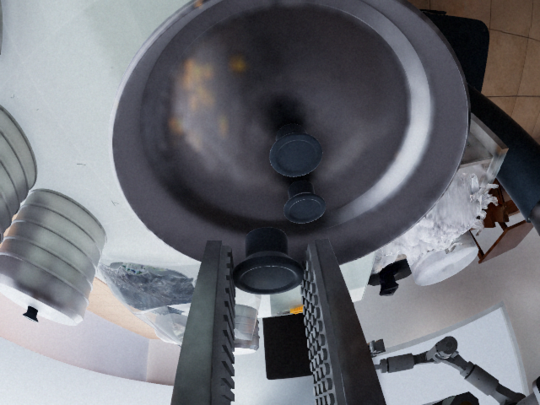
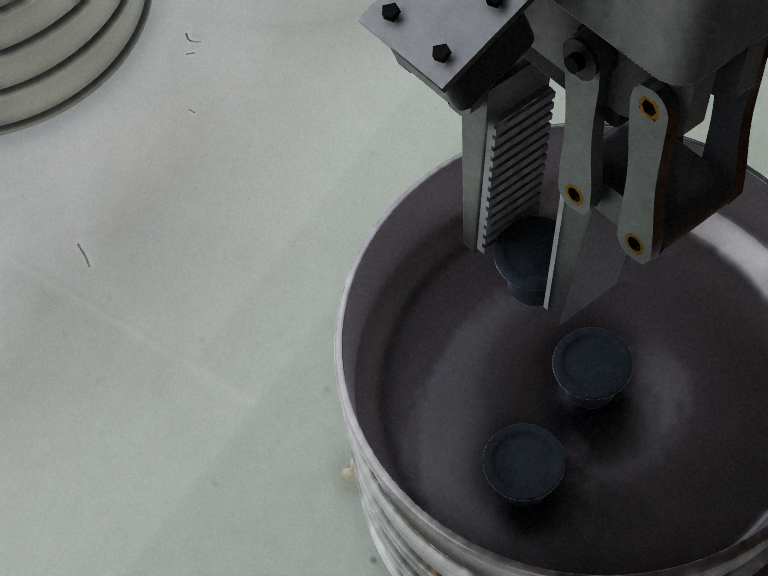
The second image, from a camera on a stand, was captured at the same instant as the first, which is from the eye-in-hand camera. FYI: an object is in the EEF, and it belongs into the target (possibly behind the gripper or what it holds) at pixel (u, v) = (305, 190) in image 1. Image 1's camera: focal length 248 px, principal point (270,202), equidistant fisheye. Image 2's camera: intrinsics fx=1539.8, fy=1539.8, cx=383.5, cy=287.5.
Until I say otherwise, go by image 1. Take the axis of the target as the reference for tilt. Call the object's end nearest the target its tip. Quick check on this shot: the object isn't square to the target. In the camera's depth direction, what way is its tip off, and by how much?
Away from the camera, 3°

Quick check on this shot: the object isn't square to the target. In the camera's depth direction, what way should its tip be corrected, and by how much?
Toward the camera, 3°

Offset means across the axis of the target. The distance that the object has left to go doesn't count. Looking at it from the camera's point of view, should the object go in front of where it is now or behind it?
front

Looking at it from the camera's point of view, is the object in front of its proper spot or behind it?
behind

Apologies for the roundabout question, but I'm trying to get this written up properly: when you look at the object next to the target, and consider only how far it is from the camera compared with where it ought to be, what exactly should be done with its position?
Move it closer to the camera

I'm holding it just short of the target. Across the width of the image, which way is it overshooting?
To the left.

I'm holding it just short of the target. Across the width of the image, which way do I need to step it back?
To the right.

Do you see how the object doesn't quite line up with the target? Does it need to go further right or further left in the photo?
It needs to go further right.
